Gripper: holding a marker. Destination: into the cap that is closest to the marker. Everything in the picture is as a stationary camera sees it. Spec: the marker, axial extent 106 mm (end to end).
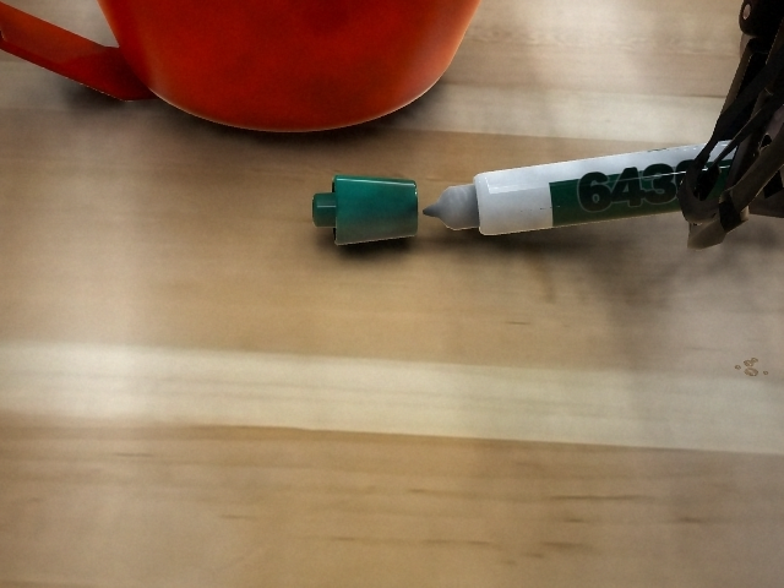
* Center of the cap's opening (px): [415, 207]
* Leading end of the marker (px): [422, 212]
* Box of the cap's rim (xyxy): [412, 182, 417, 233]
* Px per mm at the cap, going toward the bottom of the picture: 3.7
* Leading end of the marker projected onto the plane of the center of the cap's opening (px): [414, 212]
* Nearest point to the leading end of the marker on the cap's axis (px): [423, 207]
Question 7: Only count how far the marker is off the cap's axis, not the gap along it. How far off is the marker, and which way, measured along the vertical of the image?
1.3 mm toward the bottom
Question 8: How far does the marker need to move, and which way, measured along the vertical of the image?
1.3 mm toward the top
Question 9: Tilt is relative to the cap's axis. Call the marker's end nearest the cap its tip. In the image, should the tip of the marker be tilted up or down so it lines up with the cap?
up
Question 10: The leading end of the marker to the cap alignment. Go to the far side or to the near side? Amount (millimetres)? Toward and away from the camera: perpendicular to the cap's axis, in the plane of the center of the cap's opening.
Unclear from this view: somewhere between 8.0 mm to the near side and 6.0 mm to the far side. A closer look or another angle would help.
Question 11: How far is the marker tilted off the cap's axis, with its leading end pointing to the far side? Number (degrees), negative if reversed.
6
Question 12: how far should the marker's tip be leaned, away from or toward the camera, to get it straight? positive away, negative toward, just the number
-6°
